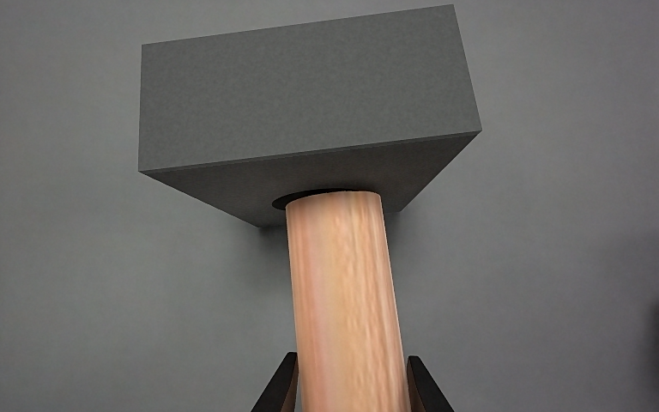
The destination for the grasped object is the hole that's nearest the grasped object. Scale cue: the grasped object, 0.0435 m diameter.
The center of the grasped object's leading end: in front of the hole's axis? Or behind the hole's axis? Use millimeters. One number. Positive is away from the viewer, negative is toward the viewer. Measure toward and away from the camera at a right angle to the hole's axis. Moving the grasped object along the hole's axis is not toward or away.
-4.3
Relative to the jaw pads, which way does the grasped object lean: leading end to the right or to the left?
Left
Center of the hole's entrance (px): (318, 201)
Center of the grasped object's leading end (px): (332, 202)
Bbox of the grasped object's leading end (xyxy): [285, 190, 380, 212]
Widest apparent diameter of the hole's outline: 94 px
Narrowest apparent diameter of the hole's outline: 21 px
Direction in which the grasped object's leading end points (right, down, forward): [-0.11, -0.98, 0.19]
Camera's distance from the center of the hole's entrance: 14.2 cm
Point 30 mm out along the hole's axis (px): (325, 265)
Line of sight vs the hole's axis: 77°
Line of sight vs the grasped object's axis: 78°
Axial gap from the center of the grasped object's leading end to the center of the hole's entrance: 2.4 mm
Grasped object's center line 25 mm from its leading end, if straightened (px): (339, 257)
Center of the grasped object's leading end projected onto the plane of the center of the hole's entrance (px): (332, 197)
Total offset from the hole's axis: 7.8 mm
